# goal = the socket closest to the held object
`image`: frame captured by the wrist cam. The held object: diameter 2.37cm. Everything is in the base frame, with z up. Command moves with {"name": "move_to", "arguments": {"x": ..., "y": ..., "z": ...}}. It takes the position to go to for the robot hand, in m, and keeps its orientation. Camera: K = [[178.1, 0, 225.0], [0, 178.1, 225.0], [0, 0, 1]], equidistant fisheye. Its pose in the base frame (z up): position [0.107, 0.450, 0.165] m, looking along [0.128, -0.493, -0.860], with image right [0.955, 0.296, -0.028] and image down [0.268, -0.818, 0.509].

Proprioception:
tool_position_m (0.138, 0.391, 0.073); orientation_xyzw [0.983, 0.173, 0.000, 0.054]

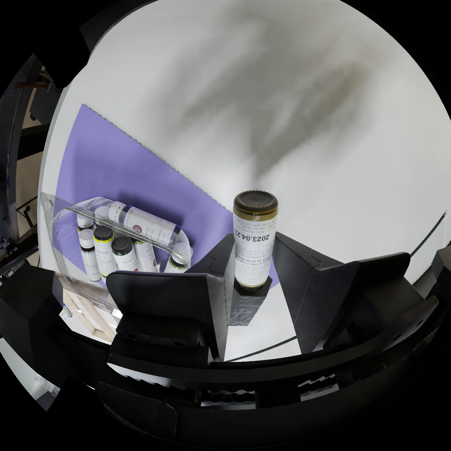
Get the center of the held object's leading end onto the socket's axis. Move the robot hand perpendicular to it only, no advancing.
{"name": "move_to", "arguments": {"x": 0.140, "y": 0.391, "z": 0.064}}
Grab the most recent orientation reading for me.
[0.983, 0.173, 0.000, 0.054]
